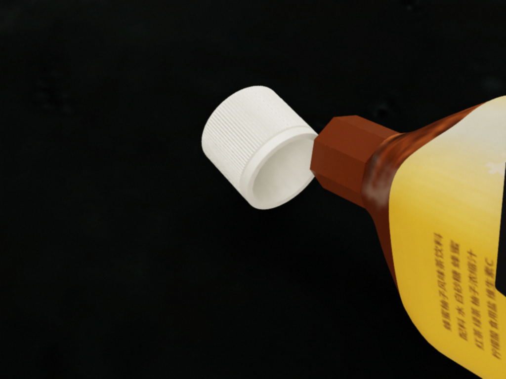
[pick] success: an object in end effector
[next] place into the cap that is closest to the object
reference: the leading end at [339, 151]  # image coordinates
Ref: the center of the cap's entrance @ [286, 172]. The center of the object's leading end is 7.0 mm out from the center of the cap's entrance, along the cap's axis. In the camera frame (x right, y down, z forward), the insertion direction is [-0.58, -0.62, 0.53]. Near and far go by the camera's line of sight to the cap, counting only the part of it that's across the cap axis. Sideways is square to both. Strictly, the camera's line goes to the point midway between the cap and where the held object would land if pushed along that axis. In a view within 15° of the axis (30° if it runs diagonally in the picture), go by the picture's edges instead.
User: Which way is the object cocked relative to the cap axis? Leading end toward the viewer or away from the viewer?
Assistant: Away
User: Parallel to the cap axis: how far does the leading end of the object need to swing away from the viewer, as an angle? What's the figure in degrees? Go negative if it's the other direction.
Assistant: -15
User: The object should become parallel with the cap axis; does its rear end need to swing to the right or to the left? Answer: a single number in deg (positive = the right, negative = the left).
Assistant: -14
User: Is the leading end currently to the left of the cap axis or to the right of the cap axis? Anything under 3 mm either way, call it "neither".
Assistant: Right
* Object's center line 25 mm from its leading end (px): [399, 178]
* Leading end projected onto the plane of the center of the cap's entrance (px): [325, 137]
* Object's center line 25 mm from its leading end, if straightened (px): [393, 204]
